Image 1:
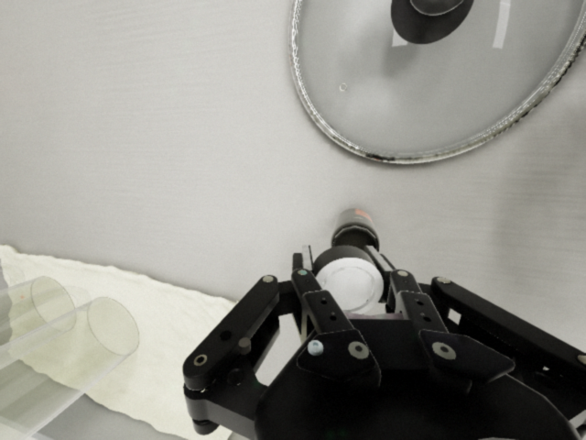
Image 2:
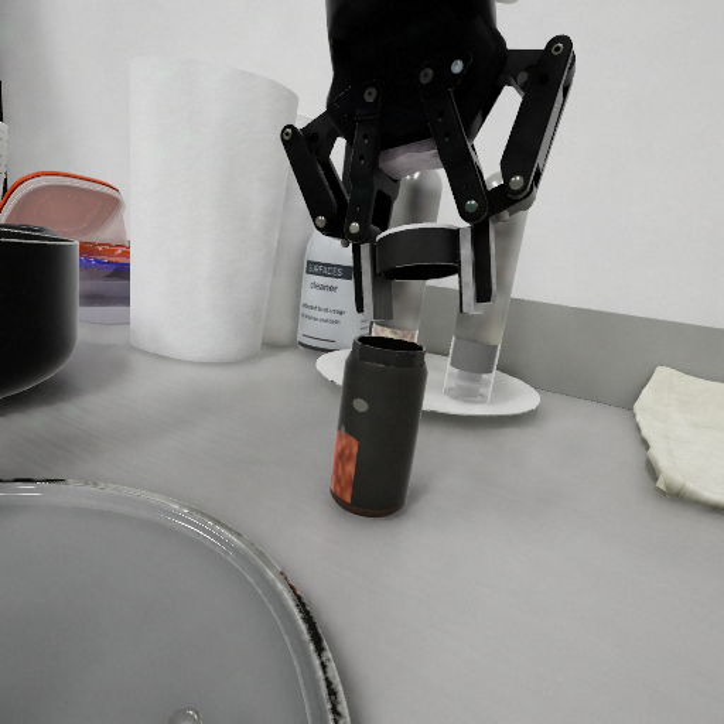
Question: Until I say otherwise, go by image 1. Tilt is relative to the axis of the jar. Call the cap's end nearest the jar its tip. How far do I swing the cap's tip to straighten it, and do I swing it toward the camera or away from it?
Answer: 9°, away from the camera
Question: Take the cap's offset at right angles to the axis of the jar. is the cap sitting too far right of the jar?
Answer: no
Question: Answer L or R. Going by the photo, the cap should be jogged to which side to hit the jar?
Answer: R
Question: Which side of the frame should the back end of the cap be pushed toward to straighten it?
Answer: Left
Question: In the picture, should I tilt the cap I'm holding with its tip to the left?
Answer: No
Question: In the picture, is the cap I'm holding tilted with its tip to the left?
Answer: Yes
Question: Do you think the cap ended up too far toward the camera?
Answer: No
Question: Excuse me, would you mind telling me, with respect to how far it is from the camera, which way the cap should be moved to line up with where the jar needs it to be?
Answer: Nearer the camera
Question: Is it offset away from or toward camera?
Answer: Away
